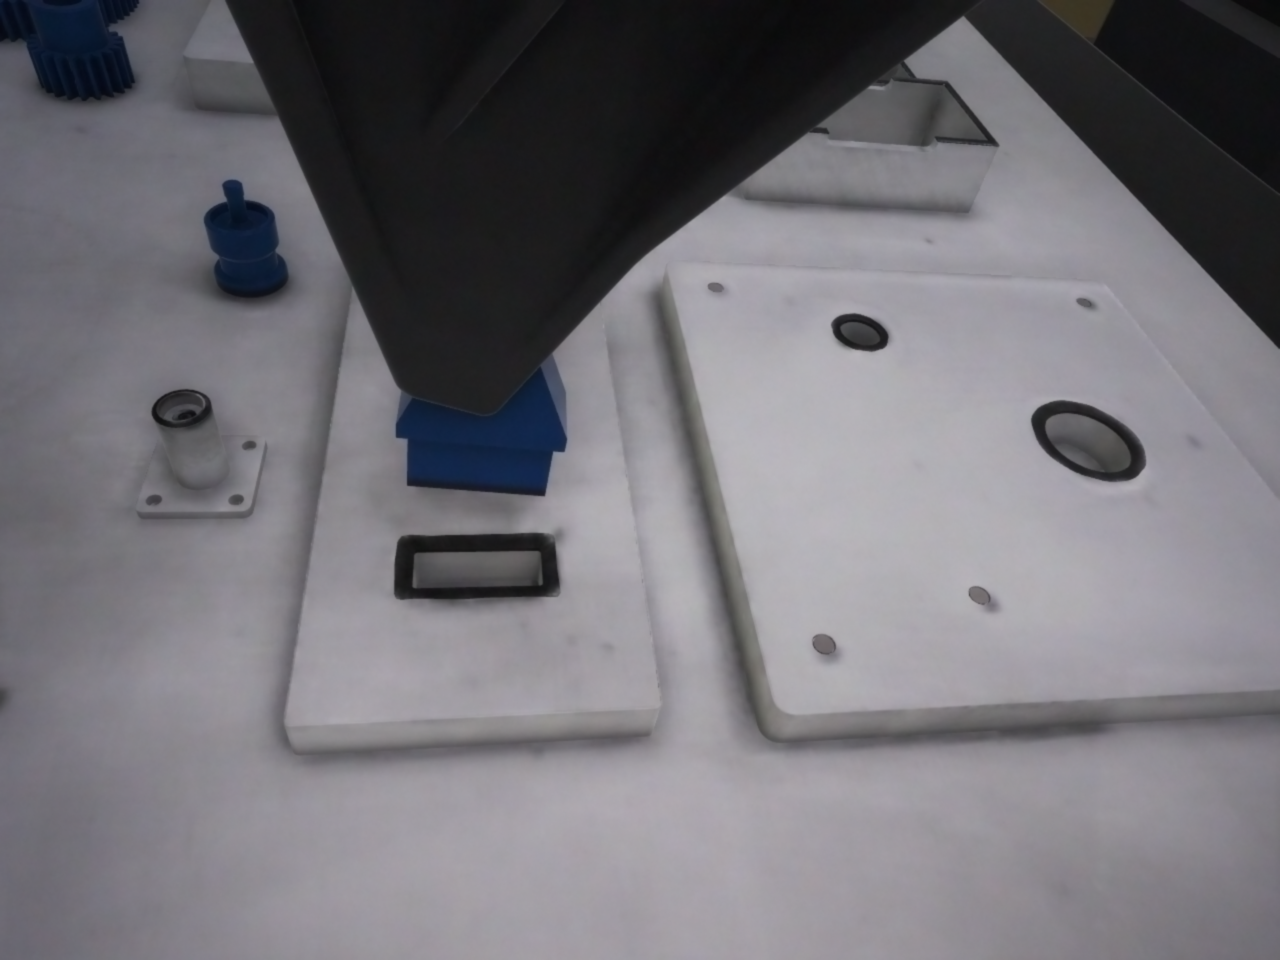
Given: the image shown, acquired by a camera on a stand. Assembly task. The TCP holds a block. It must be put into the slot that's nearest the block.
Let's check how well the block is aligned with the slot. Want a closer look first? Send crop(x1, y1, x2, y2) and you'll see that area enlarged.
crop(360, 360, 620, 620)
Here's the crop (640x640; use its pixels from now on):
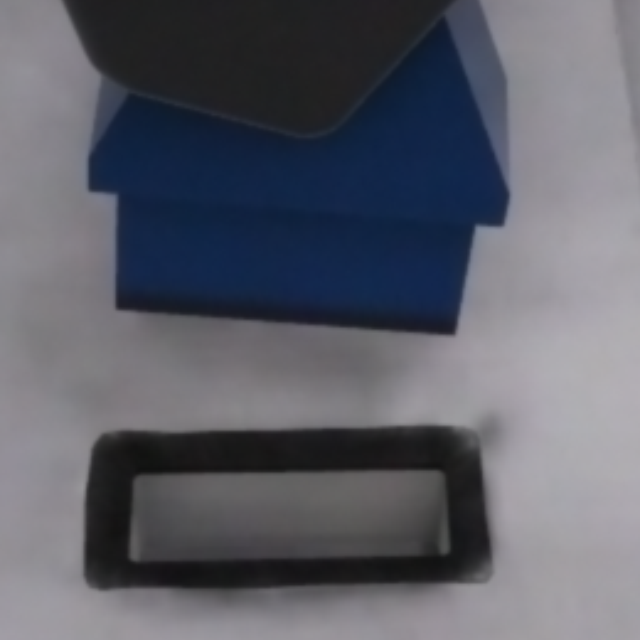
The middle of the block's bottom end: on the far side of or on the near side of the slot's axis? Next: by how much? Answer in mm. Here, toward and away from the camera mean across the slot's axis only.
far side, 0.5 mm
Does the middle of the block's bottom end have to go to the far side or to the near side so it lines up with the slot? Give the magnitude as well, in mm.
near side, 0.5 mm
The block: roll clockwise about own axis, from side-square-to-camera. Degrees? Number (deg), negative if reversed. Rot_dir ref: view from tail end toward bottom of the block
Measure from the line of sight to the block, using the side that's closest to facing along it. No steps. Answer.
-1.3
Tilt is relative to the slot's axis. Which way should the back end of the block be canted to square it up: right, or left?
It should be canted left.
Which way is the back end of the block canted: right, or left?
It's canted right.
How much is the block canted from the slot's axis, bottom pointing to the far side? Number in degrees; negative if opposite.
-0.2
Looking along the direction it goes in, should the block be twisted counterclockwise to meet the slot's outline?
Yes.
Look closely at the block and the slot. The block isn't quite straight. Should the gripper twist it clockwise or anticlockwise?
anticlockwise
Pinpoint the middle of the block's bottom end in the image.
(290, 280)
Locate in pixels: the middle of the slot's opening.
(291, 510)
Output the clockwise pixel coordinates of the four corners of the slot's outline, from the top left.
(133, 466), (446, 461), (452, 555), (127, 563)
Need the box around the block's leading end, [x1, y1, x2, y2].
[115, 224, 455, 335]
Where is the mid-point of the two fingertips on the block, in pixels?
(183, 30)
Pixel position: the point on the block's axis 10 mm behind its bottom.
(304, 147)
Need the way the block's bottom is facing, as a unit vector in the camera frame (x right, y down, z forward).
[-0.20, 0.67, 0.71]
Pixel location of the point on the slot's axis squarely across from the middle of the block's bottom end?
(291, 287)
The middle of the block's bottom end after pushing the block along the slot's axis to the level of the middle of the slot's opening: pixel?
(291, 504)
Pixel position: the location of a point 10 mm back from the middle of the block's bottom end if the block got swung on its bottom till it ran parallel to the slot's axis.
(290, 147)
